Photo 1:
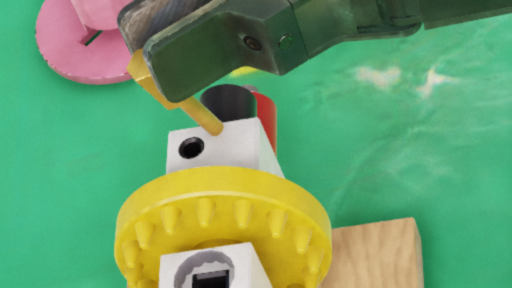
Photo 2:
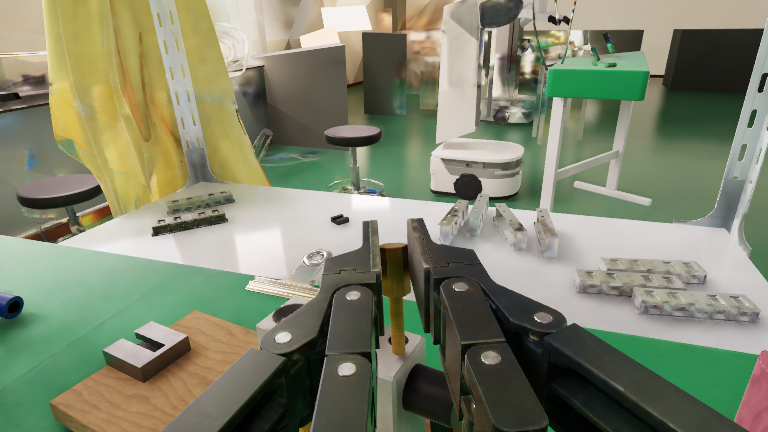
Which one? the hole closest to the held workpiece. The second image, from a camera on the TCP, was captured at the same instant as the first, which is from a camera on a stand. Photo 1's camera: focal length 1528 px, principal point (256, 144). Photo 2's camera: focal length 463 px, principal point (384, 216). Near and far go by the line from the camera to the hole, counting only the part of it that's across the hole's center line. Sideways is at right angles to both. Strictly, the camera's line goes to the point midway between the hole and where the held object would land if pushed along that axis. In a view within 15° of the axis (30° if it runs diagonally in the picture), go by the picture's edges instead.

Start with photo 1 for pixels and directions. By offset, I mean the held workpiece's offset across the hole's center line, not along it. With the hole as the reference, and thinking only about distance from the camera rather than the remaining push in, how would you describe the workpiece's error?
Further from the camera than the target
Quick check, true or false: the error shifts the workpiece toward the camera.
False
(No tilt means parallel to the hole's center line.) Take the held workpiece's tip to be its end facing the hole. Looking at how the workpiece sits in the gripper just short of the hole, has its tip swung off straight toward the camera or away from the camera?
Its tip has swung 3.2° away from the camera.
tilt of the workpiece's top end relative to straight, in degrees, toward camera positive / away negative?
+3.2°
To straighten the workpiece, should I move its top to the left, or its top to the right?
Top to the right
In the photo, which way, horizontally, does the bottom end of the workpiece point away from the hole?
Right
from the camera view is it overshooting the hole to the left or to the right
to the right
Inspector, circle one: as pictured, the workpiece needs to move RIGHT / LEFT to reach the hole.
Left
